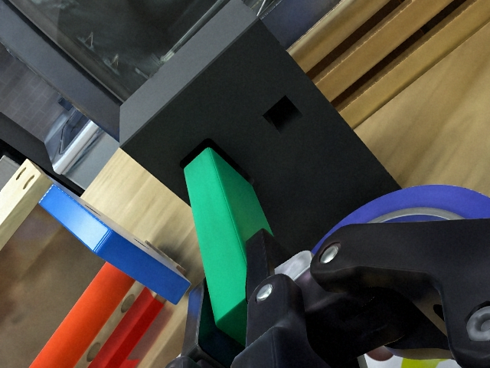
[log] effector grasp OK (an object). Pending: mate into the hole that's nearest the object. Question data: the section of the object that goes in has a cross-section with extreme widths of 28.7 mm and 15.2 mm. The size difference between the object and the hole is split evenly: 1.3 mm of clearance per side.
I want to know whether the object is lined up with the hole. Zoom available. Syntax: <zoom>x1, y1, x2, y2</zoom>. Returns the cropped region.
<zoom>80, 70, 320, 310</zoom>
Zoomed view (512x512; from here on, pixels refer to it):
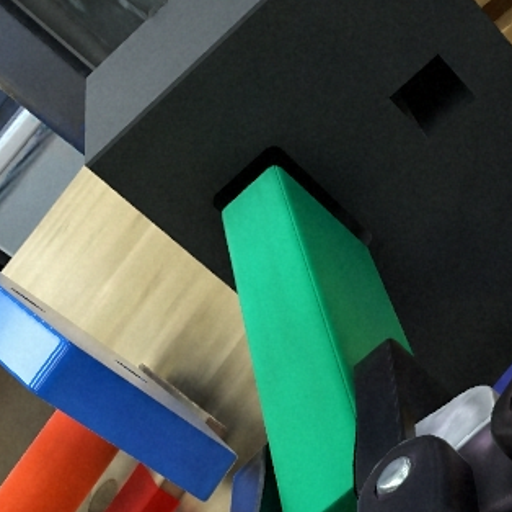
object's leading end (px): (296, 233)
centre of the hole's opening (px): (293, 220)
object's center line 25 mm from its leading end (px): (317, 299)
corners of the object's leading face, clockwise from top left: (217, 213), (274, 160), (372, 251), (316, 300)
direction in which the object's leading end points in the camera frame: [-0.19, -0.47, 0.86]
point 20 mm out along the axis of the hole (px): (309, 270)
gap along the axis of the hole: 8.5 mm
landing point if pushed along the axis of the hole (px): (290, 213)
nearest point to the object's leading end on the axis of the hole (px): (300, 240)
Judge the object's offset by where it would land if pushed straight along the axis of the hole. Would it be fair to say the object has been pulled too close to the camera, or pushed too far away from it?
pulled
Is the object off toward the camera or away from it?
toward
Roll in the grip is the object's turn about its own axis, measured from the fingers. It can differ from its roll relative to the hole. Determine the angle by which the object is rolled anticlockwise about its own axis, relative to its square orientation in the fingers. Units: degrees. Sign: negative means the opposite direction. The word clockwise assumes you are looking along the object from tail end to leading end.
-1
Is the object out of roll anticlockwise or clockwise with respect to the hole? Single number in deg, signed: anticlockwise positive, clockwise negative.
0
